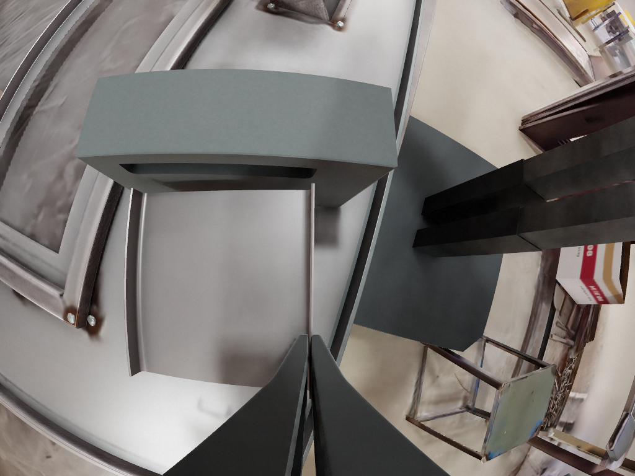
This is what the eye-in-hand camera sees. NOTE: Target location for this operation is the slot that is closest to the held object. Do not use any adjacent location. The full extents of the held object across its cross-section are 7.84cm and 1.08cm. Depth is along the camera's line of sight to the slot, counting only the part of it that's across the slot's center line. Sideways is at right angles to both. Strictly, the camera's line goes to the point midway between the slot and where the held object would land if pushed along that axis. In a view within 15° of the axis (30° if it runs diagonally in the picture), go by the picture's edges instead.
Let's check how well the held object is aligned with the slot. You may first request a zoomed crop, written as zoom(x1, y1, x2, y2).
zoom(50, 50, 430, 430)
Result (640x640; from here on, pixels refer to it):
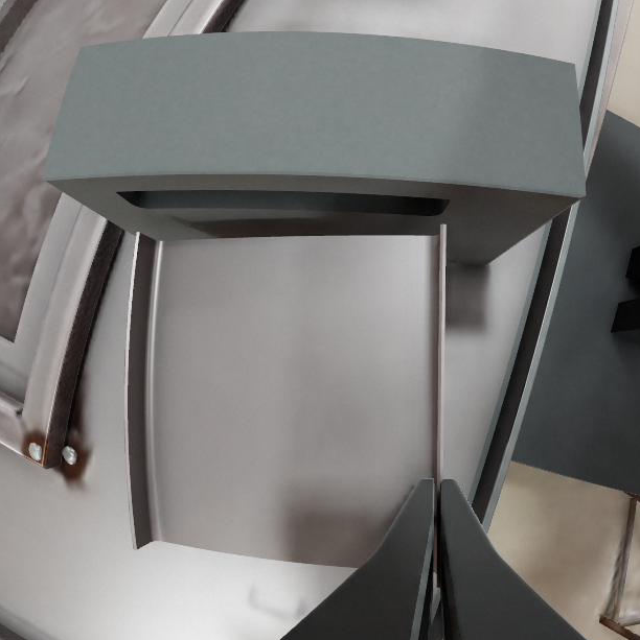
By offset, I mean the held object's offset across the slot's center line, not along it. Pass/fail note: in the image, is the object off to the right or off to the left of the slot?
Off to the right
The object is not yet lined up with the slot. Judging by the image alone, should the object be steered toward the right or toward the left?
Toward the left
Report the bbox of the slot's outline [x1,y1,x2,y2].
[114, 191, 450, 217]
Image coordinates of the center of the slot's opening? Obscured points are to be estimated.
(277,200)
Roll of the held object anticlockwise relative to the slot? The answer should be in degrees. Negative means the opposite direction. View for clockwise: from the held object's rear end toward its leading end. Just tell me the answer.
+10
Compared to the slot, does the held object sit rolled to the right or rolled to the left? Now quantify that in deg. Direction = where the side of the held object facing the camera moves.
10° left
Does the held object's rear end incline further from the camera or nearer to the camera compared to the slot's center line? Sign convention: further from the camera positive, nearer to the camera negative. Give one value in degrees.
-1
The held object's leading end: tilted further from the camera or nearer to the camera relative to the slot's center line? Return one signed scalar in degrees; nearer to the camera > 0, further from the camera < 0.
-1
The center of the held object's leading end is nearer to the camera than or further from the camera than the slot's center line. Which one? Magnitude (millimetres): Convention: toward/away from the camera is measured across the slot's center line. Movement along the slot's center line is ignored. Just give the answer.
0 mm
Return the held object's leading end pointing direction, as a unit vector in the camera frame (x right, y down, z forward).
[0.01, -0.99, 0.11]
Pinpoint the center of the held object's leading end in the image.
(280,231)
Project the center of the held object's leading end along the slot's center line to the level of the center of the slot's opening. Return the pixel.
(283,201)
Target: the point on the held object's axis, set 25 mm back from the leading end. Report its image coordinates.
(274,337)
